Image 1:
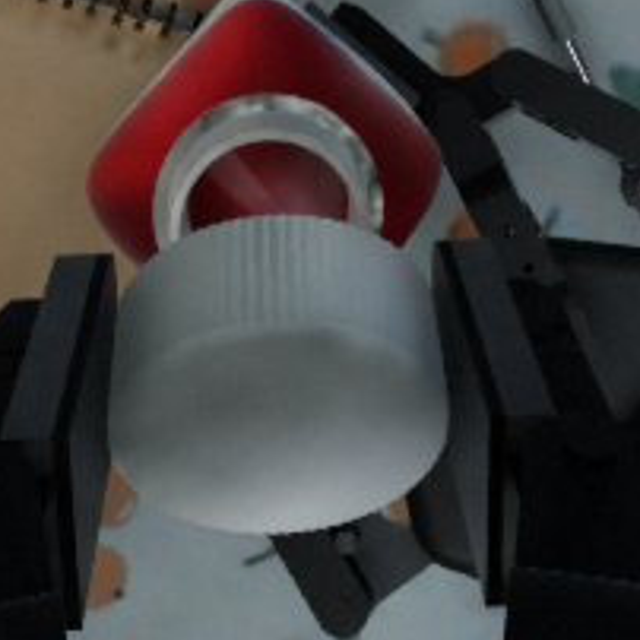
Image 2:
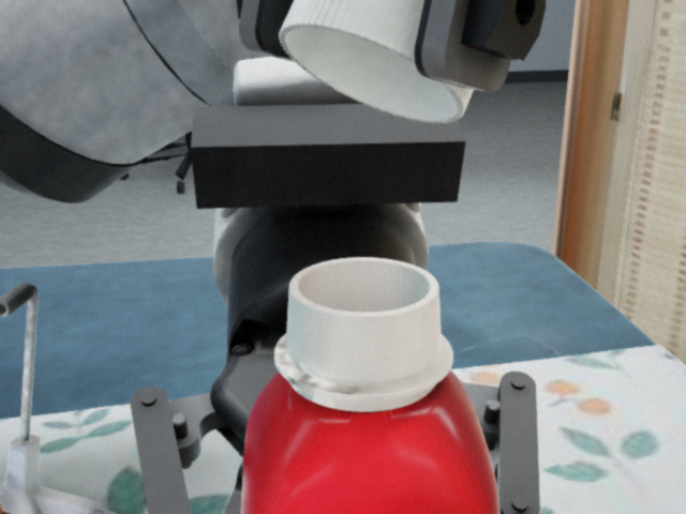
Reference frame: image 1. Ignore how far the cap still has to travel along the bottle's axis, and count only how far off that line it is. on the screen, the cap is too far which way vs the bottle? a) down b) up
a
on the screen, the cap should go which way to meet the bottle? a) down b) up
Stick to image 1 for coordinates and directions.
b
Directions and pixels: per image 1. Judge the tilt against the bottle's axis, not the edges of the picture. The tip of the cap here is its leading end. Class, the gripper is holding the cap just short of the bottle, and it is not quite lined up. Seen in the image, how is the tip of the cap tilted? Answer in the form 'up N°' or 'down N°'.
up 35.1°
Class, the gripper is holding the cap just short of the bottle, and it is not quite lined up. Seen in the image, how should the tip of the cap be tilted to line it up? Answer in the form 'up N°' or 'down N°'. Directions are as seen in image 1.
down 35.1°
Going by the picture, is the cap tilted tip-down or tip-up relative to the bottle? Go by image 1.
tip-up
